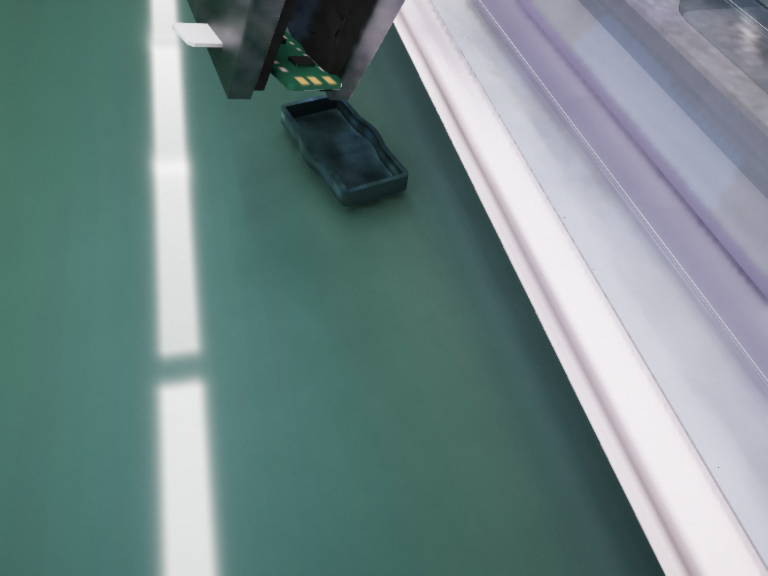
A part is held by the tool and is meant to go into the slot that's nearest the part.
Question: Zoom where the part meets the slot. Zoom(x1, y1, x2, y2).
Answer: zoom(30, 0, 410, 380)
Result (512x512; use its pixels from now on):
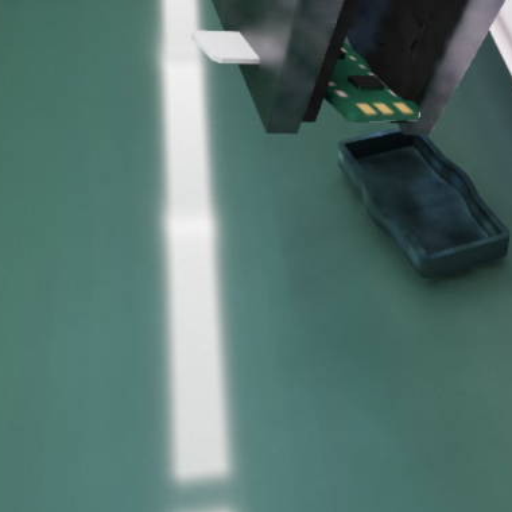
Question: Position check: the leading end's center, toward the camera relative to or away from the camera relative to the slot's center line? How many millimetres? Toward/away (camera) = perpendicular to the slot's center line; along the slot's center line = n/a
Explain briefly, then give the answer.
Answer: Leading end at (330, 70), slot at (420, 187)
Gap along the axis ≈ 23.9 mm
Pushed straight in, it lands at (337, 215)
Its miss has a component of 29.9 px toward the camera
Scale that way ≈ 3.93 px/mm
Offset = 29.9 / 3.93 = 7.6 mm
Final answer: Toward, 7.6 mm
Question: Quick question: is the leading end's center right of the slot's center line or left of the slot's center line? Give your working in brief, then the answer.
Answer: Leading end at (330, 70), slot at (420, 187)
Gap along the axis ≈ 23.9 mm
Pushed straight in, it lands at (337, 215)
Its miss has a component of 83.1 px left
Scale that way ≈ 6.46 px/mm
Offset = 83.1 / 6.46 = 12.9 mm
Final answer: Left
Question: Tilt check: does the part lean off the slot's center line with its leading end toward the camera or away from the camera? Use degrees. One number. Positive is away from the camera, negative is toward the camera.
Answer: -8
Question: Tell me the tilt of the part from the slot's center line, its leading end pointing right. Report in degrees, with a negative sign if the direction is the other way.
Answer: -12
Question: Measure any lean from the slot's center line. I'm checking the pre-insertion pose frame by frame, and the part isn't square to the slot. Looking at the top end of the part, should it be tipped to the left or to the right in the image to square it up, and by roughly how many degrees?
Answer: To the left, about 12°
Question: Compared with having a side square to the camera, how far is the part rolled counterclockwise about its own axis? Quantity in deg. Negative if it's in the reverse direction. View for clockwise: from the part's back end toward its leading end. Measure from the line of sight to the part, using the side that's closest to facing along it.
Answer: 34
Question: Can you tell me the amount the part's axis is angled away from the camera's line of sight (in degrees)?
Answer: 69 degrees
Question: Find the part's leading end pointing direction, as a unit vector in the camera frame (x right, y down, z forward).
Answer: [-0.27, 0.75, 0.60]
